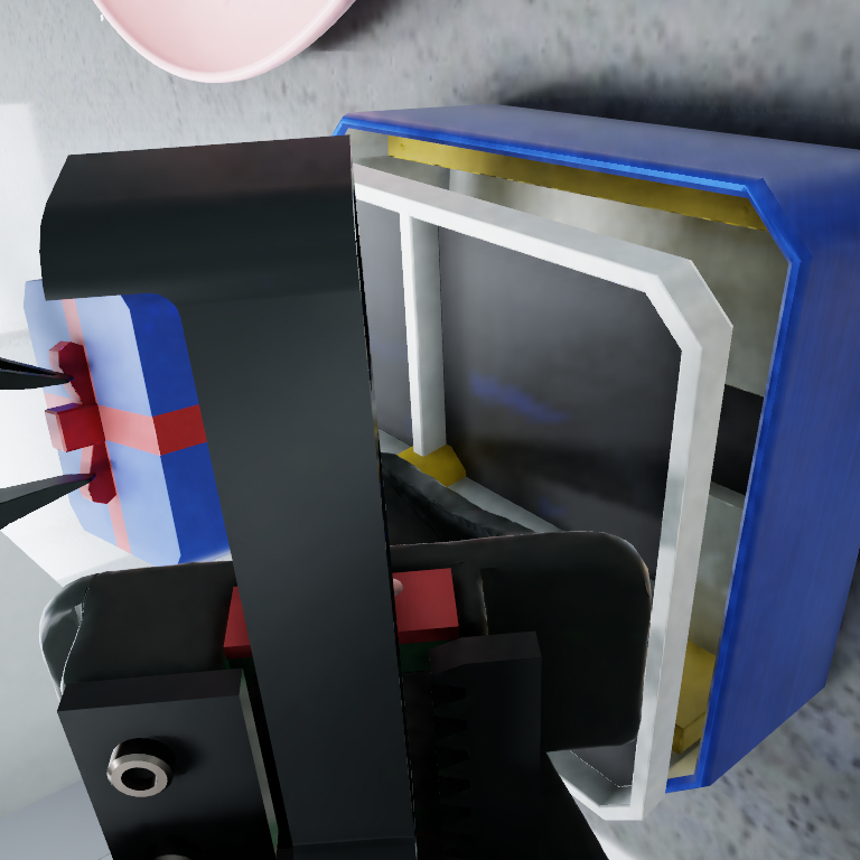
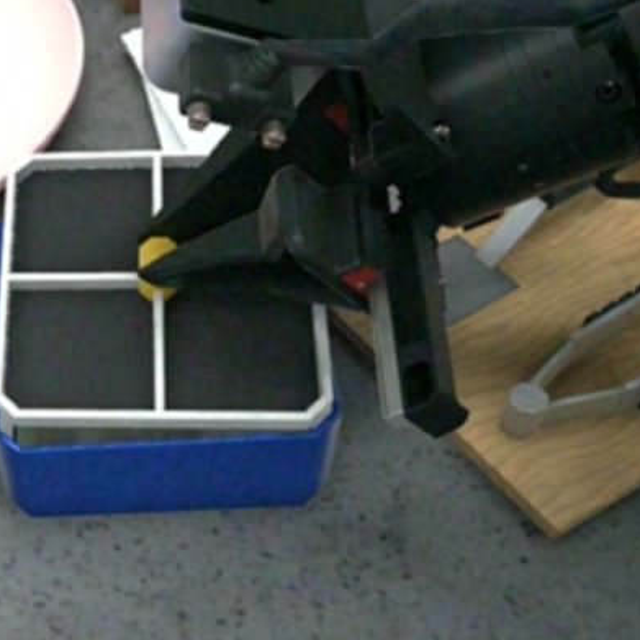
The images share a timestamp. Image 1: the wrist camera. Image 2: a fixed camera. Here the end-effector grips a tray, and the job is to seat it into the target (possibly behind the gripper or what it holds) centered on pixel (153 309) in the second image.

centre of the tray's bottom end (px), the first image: (453, 462)
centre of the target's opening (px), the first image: (490, 440)
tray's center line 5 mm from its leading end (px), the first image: (434, 473)
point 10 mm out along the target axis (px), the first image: (454, 453)
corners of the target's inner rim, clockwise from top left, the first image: (320, 120), (801, 203), (687, 814), (330, 561)
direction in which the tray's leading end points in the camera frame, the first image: [0.72, -0.39, 0.57]
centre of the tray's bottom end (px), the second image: (157, 289)
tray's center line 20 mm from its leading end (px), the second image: (159, 257)
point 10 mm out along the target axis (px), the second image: (152, 291)
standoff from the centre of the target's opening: 11.8 mm
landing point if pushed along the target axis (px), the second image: (158, 310)
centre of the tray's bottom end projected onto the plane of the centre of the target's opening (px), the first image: (495, 446)
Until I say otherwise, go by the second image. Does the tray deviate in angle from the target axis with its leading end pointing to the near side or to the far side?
far side
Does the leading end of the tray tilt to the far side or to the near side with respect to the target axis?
far side
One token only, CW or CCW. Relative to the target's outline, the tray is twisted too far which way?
CW
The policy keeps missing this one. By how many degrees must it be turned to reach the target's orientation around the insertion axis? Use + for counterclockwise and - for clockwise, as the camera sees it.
3°
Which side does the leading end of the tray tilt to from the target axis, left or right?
left
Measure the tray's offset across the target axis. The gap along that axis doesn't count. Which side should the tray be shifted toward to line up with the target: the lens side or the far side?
the far side
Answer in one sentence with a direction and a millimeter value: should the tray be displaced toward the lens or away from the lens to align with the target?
It should be displaced 0.7 mm away from the lens.
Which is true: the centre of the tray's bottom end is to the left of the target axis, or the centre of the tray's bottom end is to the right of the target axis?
right
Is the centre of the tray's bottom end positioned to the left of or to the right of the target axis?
right
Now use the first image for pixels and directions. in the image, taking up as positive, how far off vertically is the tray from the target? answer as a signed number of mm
-1.7 mm
